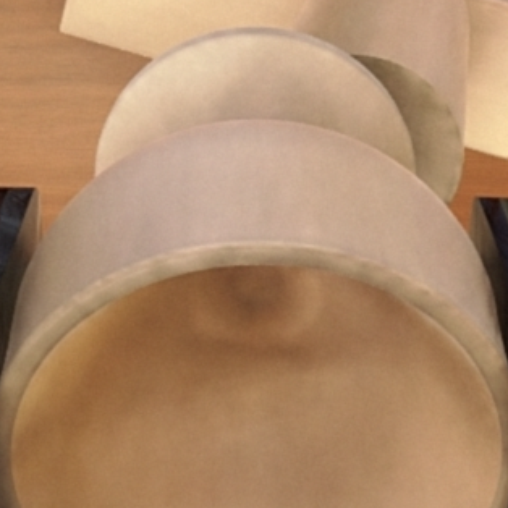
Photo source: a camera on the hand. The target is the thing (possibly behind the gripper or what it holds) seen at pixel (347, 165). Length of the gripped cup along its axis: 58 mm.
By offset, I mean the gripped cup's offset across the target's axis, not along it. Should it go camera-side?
No.
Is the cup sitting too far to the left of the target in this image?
Yes
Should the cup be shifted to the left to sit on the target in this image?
No
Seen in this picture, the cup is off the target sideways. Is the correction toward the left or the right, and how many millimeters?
Toward the right, 12.2 mm
